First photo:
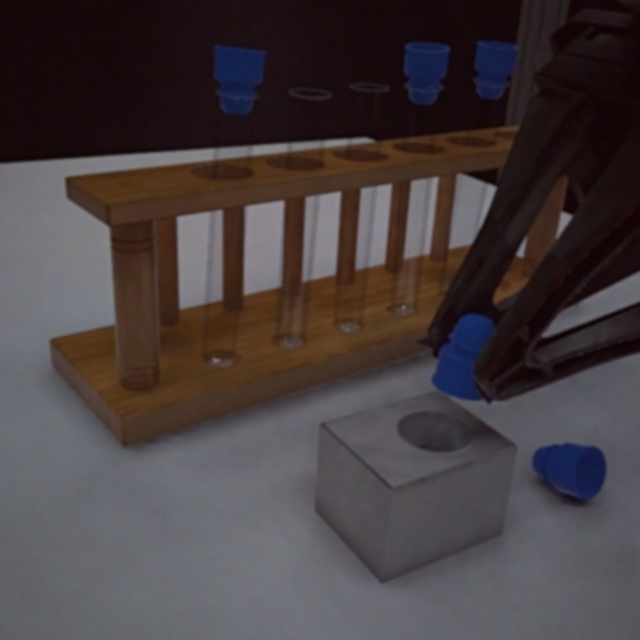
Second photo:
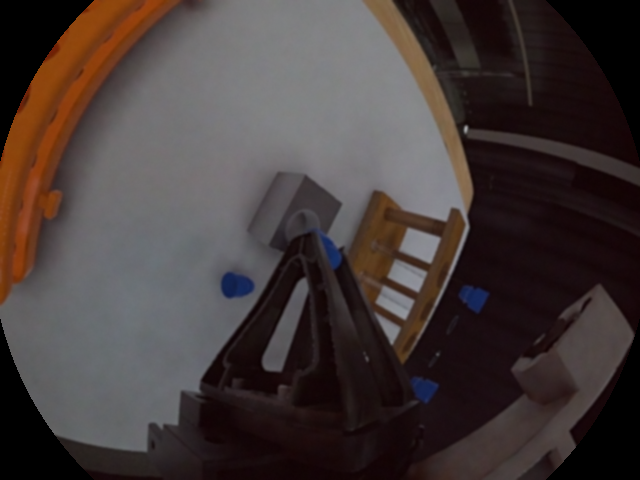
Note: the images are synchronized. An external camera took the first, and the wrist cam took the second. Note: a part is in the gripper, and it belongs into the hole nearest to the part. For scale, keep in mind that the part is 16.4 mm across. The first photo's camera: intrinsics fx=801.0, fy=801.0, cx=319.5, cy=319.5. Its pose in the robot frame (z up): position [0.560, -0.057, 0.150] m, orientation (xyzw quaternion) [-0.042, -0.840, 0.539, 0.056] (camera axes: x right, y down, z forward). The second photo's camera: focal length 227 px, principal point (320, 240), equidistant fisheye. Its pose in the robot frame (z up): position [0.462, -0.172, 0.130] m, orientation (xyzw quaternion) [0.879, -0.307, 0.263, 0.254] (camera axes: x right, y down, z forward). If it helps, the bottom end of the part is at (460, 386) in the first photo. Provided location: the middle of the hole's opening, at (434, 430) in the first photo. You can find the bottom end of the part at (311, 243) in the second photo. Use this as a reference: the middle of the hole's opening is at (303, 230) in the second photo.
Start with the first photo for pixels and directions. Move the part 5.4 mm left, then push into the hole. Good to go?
No. Swing the part's back end 7° left and 5° to the near side, pivoting on its leading end. Then make that move, and slide it straight in.
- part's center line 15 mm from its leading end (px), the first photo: (474, 336)
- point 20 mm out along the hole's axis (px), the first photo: (443, 367)
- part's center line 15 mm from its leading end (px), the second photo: (328, 257)
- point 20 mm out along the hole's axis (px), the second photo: (326, 240)
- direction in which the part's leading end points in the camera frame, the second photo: [-0.54, -0.40, 0.74]
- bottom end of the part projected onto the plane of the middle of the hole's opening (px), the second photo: (295, 236)
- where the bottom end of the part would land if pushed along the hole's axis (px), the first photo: (454, 431)
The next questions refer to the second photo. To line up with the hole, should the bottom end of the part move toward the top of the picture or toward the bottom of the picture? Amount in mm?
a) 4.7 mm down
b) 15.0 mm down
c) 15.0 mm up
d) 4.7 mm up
d
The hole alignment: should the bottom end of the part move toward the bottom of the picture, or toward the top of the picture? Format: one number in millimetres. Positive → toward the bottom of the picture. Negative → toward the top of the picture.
-4.7
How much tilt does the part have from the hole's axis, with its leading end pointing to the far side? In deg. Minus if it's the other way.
1
